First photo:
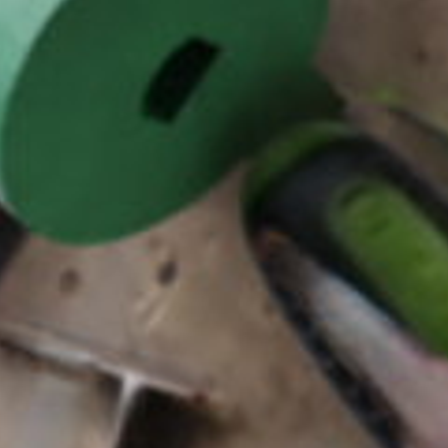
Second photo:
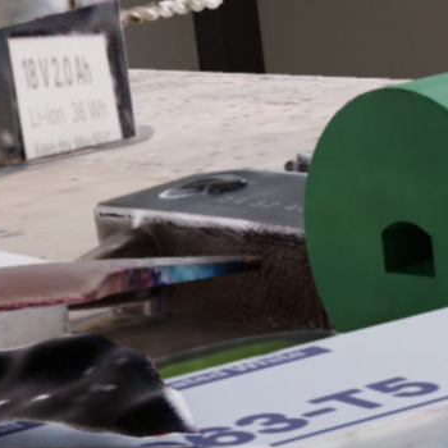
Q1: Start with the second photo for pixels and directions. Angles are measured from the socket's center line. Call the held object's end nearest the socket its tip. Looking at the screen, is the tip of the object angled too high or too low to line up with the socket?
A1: Too low

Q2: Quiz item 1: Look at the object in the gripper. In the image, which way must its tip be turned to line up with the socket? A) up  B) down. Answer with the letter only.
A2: A

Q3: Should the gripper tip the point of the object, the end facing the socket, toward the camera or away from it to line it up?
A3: Toward the camera

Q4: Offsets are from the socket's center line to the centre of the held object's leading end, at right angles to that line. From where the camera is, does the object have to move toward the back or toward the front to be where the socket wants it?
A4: front

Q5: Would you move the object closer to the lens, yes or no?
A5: Yes

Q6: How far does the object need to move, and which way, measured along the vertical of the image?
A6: 4.6 mm toward the bottom

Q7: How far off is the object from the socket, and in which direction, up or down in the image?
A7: 4.6 mm up
